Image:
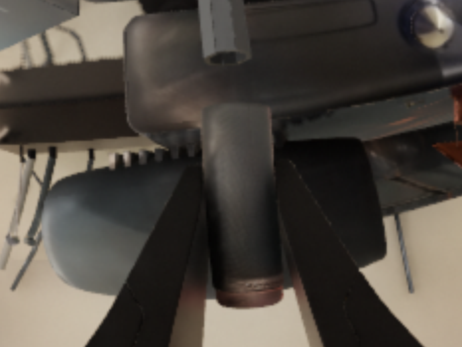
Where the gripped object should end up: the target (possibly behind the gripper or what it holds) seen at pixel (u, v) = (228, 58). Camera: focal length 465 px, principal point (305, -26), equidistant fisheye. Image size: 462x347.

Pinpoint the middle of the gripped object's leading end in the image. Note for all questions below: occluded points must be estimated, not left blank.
(235, 110)

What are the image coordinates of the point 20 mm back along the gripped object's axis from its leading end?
(240, 191)

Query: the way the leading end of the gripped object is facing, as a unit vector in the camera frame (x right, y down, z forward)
[-0.10, -0.87, 0.48]

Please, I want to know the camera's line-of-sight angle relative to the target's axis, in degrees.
71

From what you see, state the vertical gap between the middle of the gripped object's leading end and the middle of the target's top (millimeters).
14.3

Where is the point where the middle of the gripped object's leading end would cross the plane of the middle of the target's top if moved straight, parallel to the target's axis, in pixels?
(227, 55)

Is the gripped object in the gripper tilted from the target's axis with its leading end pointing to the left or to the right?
right
